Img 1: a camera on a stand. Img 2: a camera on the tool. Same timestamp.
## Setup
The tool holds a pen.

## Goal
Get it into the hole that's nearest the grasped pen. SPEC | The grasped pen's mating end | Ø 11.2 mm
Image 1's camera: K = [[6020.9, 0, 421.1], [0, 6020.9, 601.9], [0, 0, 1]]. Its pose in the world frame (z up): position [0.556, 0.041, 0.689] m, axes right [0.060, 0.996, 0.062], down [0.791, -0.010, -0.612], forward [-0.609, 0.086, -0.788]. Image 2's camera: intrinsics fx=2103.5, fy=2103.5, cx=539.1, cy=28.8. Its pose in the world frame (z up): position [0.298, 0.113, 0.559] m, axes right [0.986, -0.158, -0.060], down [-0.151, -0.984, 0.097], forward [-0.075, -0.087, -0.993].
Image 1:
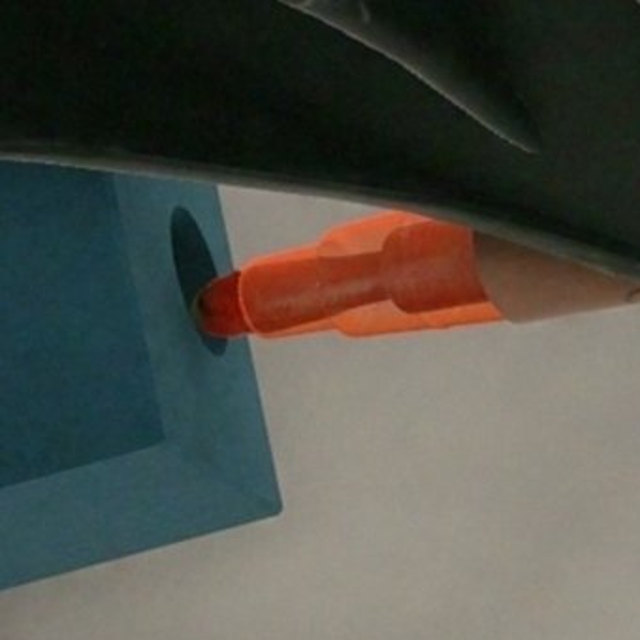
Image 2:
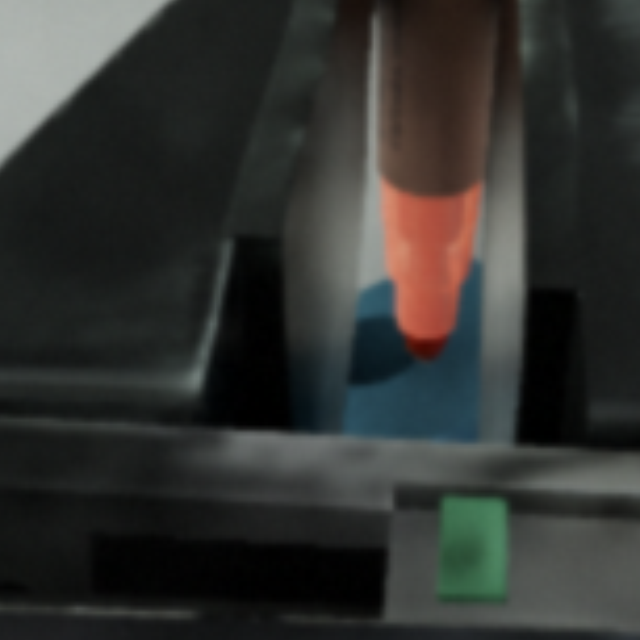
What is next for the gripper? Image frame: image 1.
Tilt the pen's rear end 4 deg up in the image and 15 deg away from the camera, pivoting on its leading end. Move the pen 2.3 mm up in the image and 6.9 mm away from the camera. Then push it straight in.

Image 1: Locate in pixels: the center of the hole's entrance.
(199, 281)

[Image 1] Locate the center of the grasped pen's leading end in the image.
(193, 315)

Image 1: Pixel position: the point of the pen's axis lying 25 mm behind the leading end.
(486, 257)

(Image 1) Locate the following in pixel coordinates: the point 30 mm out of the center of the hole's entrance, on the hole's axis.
(574, 175)

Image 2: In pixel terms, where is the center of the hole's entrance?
(369, 350)

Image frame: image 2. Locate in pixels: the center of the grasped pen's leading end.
(426, 358)

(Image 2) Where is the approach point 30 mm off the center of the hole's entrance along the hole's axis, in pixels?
(306, 108)

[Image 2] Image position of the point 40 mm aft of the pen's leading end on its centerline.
(438, 50)

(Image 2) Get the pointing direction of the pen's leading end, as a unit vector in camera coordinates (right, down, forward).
[-0.06, 0.80, 0.60]

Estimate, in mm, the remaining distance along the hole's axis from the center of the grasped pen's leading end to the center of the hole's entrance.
0.6 mm

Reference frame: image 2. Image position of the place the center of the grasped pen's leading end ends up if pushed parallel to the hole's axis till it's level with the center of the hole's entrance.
(427, 363)

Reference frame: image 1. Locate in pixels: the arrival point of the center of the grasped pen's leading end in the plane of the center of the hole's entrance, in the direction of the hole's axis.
(184, 317)

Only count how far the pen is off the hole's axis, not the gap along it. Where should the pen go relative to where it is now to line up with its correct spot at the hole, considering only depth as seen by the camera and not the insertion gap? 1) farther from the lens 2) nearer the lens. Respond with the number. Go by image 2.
1

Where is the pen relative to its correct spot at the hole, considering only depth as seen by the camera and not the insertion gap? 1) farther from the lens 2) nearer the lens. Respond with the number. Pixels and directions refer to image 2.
2
